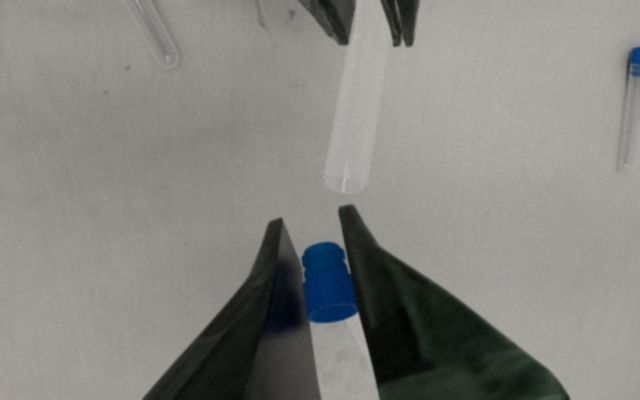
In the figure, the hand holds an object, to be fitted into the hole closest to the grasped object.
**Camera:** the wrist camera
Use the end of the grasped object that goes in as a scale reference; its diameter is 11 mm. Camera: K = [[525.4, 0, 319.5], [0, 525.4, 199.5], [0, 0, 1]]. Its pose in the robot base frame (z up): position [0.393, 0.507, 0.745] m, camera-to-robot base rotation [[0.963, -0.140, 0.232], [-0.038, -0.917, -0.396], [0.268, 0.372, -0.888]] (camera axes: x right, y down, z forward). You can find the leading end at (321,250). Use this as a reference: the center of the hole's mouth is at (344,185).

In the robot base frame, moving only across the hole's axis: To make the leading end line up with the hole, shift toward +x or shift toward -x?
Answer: +x
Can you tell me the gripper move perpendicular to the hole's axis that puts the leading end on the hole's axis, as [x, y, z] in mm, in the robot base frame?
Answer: [2.9, -1.5, 0.0]
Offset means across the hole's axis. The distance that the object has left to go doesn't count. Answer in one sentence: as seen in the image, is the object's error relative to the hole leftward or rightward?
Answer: Its error is leftward.
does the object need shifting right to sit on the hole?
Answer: yes
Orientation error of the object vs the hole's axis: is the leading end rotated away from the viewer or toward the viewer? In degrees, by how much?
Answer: Away, 13 deg
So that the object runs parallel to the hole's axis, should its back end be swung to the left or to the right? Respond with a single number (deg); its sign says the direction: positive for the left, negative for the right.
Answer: +19
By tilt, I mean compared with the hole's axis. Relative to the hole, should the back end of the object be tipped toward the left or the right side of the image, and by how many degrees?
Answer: Toward the left side, 19 degrees
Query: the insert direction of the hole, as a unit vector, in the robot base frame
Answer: [0.37, 0.72, -0.59]
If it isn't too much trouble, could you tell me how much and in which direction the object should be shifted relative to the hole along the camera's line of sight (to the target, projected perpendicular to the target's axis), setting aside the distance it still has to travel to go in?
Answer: 1 mm away from the camera
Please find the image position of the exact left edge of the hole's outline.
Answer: (323,181)
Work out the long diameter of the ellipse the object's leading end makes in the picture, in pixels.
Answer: 43 px
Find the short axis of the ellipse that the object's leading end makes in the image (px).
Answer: 19 px
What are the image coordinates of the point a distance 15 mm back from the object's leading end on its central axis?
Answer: (332,306)
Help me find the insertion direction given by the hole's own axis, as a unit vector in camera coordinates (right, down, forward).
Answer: [0.17, -0.93, 0.32]
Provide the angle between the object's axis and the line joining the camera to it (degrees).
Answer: 65 deg
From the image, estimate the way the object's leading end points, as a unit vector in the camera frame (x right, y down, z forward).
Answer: [-0.16, -0.84, 0.51]
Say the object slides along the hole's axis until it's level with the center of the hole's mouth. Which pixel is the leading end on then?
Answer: (334,181)
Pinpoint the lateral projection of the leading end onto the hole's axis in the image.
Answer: (333,253)
